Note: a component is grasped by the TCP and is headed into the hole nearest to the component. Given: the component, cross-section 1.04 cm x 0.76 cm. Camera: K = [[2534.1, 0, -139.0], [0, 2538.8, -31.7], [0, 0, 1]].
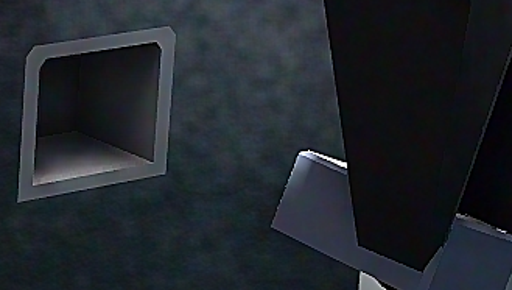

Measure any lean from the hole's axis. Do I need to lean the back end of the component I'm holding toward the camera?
No.

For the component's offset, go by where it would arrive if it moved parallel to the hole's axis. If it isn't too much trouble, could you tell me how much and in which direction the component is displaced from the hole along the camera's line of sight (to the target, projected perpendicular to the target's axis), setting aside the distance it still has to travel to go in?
11.0 mm away from the camera

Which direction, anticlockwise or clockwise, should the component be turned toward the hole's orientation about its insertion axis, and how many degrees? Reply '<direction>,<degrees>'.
anticlockwise,21

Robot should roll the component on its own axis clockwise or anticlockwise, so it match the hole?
anticlockwise

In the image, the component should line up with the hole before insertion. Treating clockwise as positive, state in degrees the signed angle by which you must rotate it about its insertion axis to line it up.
-21°

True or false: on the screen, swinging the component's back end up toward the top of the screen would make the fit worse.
False
